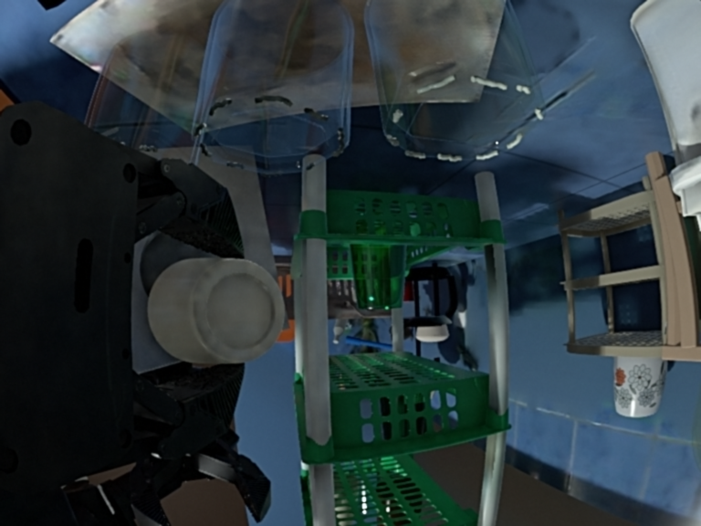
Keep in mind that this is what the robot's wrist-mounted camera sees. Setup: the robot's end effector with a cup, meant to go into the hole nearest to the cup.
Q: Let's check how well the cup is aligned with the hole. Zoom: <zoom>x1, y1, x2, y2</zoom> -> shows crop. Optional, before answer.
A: <zoom>30, 110, 320, 400</zoom>
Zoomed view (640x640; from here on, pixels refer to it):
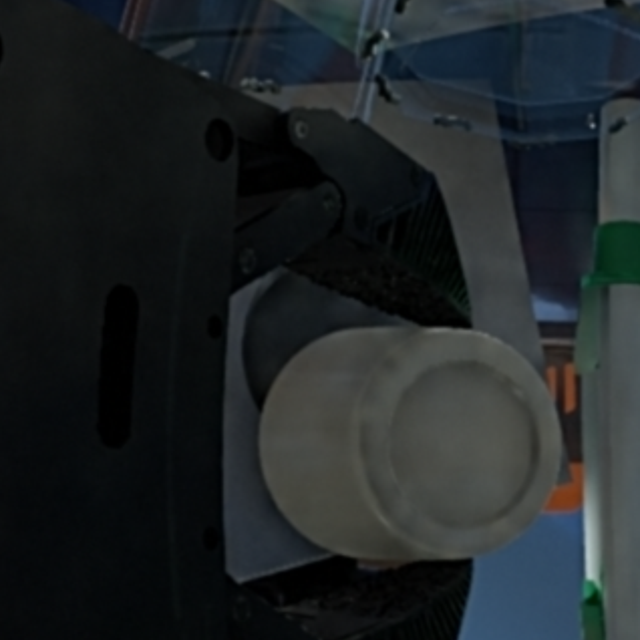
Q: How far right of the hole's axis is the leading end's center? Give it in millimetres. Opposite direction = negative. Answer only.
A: 5.8
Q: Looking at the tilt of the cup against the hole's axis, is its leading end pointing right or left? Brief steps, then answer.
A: Leading end at [370, 443]
50 mm back along its center line: [420, 443]
If it were straight, that would be at [406, 443]
The difference has a component of 13.8 px right
At about 3.68 px/mm, that's 13.8 / 3.68 = 3.8 mm
Its tail end leans asin(3.8 / 50) = 4° that way, so its leading end points left
So: left
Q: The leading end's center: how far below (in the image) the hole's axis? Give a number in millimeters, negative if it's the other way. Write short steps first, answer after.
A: Leading end at [370, 443], hole at [353, 348]
Gap along the axis ≈ 8.9 mm
Pushed straight in, it lands at [365, 443]
Its miss has a component of 93.9 px down in the image
Scale that way ≈ 3.01 px/mm
Offset = 93.9 / 3.01 = 31.2 mm
So: 31.2
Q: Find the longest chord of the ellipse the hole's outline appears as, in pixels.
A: 230 px
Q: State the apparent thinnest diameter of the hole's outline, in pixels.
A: 216 px
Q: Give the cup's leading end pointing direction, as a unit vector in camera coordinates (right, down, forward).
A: [-0.67, 0.13, 0.73]
